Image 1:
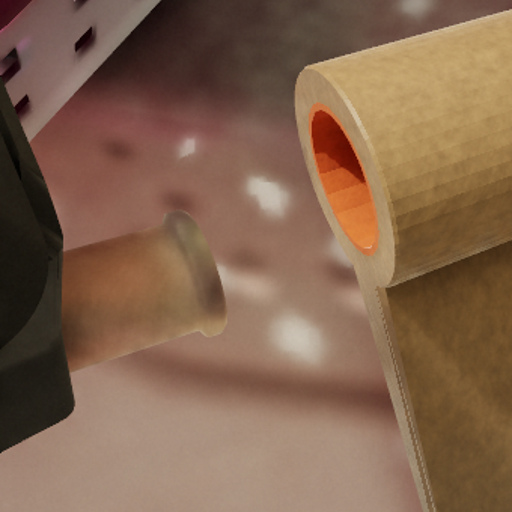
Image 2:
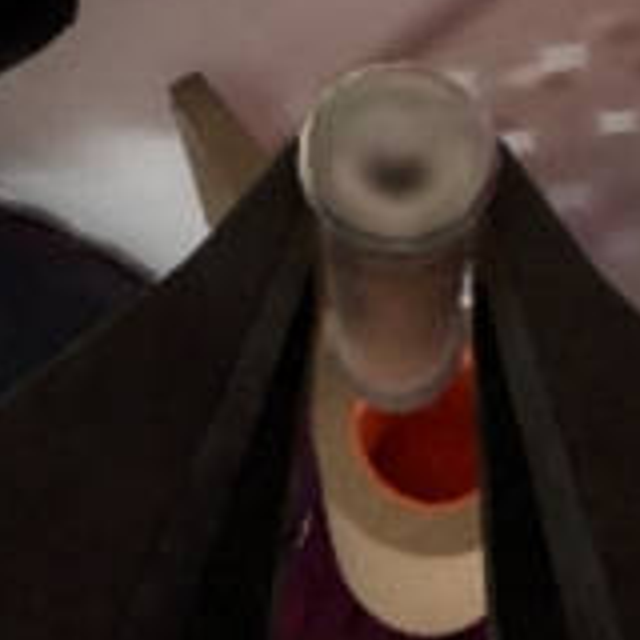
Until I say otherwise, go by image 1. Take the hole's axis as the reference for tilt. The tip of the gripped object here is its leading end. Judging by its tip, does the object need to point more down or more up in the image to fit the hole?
up

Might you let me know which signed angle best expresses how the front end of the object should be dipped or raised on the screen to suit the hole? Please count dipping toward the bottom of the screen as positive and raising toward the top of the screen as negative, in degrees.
-3°

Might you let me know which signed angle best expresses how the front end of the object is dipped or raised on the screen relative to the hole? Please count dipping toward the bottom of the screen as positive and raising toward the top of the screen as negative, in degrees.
+3°

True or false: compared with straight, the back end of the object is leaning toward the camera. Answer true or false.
true

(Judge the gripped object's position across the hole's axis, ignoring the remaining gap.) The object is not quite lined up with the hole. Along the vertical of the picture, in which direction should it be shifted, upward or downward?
Upward

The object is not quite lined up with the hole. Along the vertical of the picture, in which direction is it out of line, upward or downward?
Downward

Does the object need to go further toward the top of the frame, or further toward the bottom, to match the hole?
Further toward the top
